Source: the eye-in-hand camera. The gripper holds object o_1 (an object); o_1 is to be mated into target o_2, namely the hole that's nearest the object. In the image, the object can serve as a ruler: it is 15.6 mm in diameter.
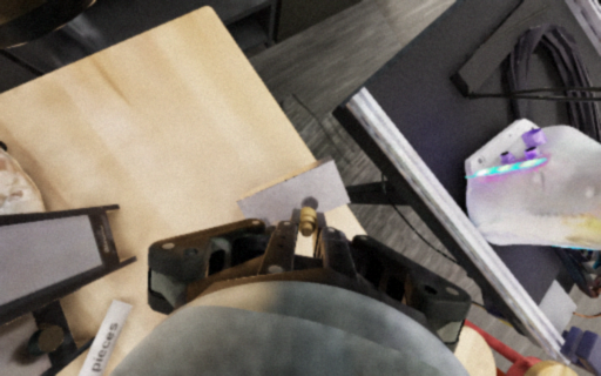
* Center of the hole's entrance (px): (309, 204)
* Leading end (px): (307, 215)
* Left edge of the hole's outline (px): (300, 205)
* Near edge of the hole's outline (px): (309, 196)
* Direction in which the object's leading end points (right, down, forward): [0.04, -0.40, 0.92]
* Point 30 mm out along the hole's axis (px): (310, 219)
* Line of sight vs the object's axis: 31 degrees
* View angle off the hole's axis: 23 degrees
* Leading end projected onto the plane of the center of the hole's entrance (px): (306, 205)
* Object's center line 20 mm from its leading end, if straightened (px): (307, 227)
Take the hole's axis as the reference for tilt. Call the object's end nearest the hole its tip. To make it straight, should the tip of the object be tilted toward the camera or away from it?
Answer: The tip should be tilted 5° away from the camera.
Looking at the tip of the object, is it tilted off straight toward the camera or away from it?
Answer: Toward
